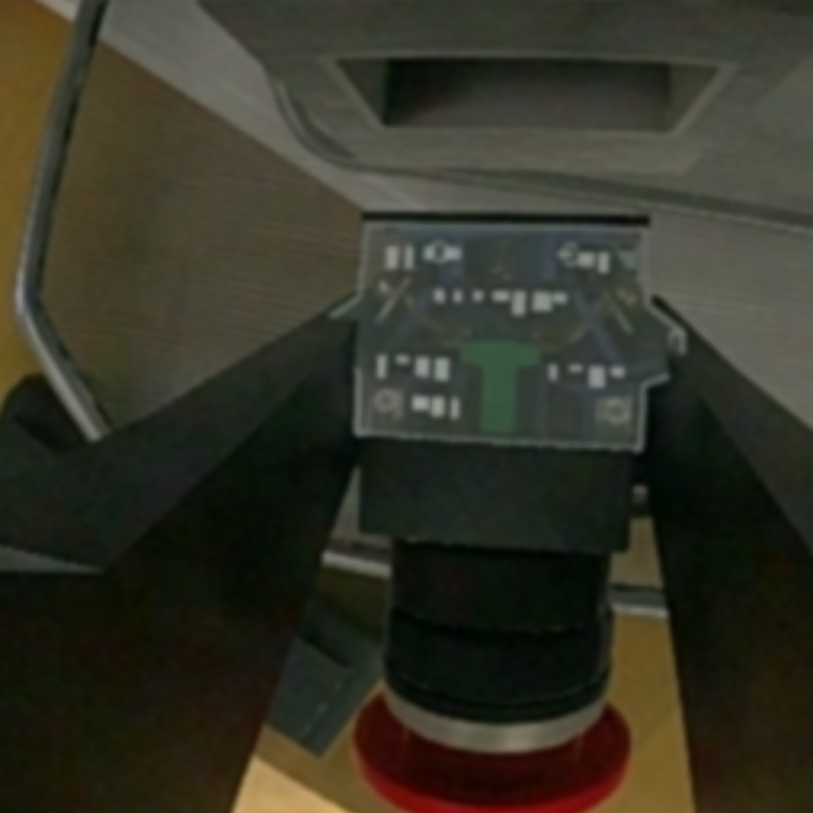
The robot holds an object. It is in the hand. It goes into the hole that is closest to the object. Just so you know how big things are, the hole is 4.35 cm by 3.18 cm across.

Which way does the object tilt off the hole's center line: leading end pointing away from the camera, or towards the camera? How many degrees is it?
0 degrees
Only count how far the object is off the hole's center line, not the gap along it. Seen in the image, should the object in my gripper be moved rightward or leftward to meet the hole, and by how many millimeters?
Rightward, 1.2 mm
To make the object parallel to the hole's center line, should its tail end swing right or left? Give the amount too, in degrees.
0 degrees
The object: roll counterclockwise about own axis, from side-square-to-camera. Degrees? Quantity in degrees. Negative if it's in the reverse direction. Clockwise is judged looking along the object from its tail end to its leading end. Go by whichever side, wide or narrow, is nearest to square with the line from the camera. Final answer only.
6
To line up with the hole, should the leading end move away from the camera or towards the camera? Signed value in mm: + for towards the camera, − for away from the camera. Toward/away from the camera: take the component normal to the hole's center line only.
-0.7
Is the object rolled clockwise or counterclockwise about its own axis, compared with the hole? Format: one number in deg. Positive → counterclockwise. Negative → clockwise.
5
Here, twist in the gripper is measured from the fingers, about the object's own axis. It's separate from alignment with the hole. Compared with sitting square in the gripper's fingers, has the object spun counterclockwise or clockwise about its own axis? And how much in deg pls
counterclockwise, 6 degrees
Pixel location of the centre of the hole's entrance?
(527, 98)
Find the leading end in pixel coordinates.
(515, 228)
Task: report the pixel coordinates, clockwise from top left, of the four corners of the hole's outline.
(333, 58), (722, 65), (669, 134), (383, 127)
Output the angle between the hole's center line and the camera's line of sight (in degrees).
73 degrees
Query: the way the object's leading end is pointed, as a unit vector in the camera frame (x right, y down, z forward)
[0.04, -1.00, 0.03]
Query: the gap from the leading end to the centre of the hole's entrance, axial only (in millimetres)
17.3 mm
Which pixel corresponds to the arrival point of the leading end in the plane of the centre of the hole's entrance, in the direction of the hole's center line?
(518, 96)
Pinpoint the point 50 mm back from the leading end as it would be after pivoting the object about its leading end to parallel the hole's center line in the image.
(501, 613)
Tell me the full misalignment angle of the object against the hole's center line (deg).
0 degrees
